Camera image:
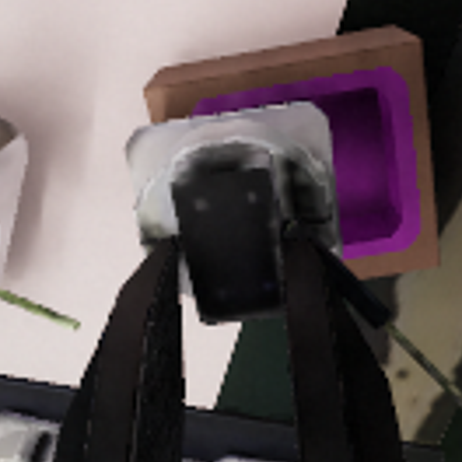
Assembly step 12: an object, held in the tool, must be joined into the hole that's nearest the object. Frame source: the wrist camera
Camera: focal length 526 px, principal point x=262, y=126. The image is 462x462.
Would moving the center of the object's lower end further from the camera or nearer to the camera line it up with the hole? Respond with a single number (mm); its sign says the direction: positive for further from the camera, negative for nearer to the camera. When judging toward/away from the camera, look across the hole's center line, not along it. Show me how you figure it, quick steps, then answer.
Leading end at x=237, y=198, hole at x=308, y=178
Gap along the axis ≈ 17.3 mm
Pushed straight in, it lands at x=239, y=172
Its miss has a component of 11.3 px nearer to the camera
Scale that way ≈ 3.12 px/mm
Offset = 11.3 / 3.12 = 3.6 mm
So: +3.6
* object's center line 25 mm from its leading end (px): x=234, y=247
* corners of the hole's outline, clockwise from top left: x=204, y=115, x=388, y=83, x=405, y=235, x=237, y=262
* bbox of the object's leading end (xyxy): [121, 96, 344, 288]
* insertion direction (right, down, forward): [-0.01, -0.31, 0.95]
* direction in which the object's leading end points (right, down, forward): [-0.01, -0.30, 0.95]
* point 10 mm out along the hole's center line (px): x=312, y=192
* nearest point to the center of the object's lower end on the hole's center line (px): x=315, y=204
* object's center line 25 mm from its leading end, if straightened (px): x=234, y=249
